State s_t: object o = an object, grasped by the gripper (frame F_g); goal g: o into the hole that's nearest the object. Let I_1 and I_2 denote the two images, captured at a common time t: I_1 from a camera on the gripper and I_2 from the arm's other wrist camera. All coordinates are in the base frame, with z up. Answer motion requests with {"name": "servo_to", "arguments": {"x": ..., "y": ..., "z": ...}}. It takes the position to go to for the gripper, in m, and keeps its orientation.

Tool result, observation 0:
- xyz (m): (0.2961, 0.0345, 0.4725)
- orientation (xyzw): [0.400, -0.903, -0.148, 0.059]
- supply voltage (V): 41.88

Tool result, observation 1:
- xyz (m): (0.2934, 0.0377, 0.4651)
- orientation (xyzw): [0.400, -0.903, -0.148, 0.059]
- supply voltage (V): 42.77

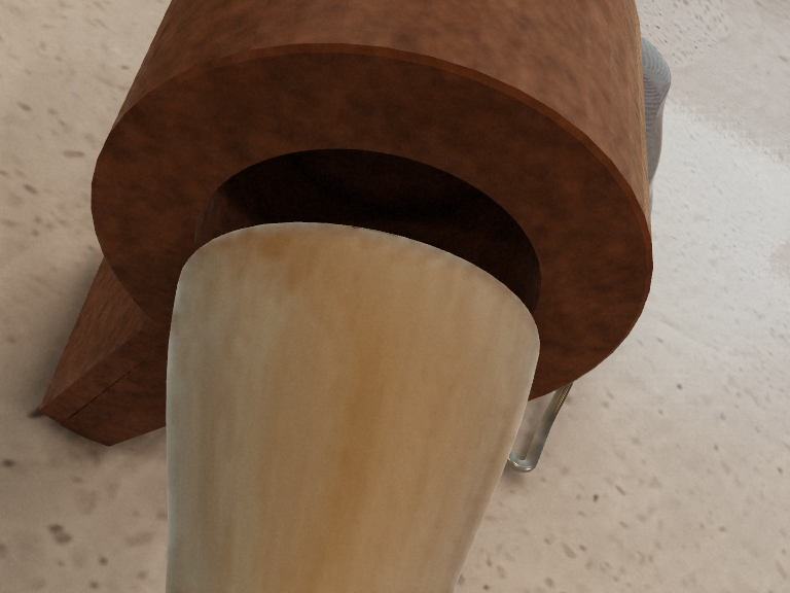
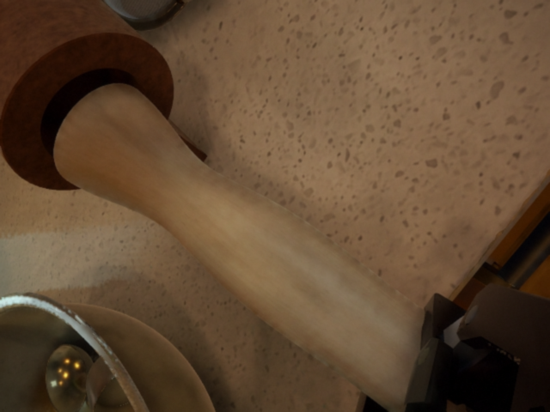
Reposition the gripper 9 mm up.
{"name": "servo_to", "arguments": {"x": 0.2934, "y": 0.0377, "z": 0.4741}}
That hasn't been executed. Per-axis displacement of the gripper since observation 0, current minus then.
(-0.0027, 0.0032, -0.0074)
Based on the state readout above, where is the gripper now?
(0.2934, 0.0377, 0.4651)
